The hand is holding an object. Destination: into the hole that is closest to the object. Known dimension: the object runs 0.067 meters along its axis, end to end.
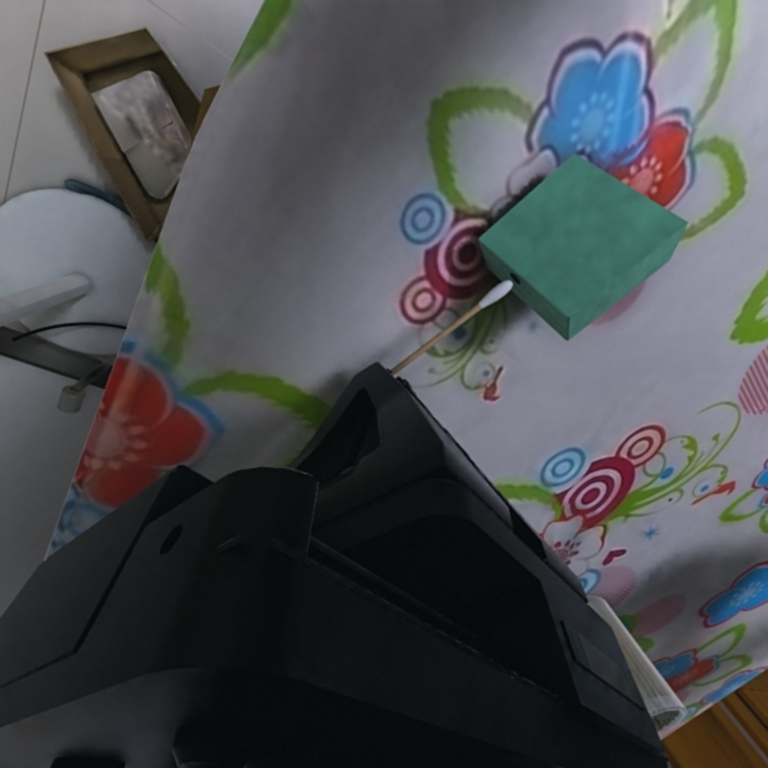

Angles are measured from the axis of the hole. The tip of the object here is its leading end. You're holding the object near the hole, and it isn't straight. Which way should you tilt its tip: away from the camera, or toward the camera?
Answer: away

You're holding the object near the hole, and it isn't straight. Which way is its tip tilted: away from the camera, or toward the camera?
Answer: toward

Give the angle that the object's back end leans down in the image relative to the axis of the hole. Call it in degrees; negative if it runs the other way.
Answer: -3

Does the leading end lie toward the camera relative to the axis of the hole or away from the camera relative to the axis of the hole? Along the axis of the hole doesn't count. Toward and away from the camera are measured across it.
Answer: Toward

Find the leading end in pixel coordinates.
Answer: [511, 281]

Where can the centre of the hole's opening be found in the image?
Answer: [515, 278]

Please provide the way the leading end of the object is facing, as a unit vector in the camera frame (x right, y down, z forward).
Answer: [0.78, -0.58, -0.24]

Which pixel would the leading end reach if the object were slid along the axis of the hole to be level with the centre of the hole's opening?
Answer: [519, 275]

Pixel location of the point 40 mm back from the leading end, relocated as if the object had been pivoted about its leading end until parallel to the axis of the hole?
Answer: [415, 363]
